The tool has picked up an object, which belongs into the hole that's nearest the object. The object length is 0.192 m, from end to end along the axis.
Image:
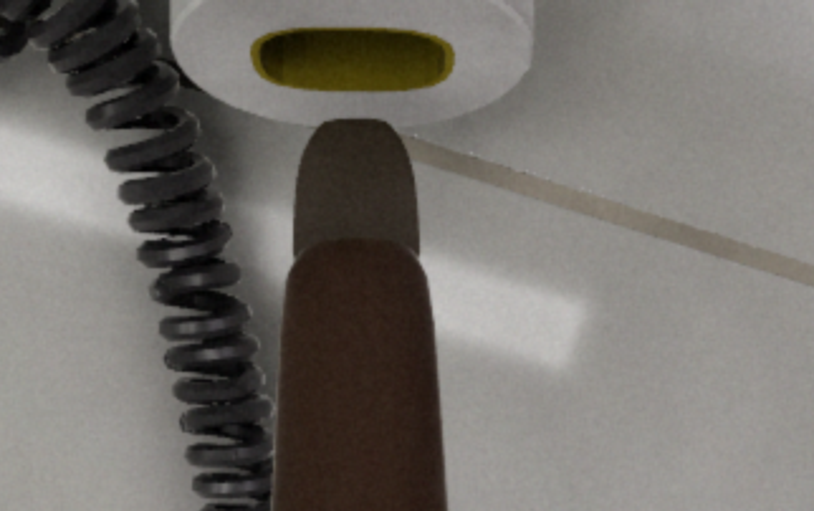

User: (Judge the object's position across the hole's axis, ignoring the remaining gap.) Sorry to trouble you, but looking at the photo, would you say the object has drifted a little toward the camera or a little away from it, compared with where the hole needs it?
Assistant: away

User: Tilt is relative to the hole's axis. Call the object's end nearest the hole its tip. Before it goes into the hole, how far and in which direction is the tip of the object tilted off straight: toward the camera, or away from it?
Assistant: 27° away from the camera
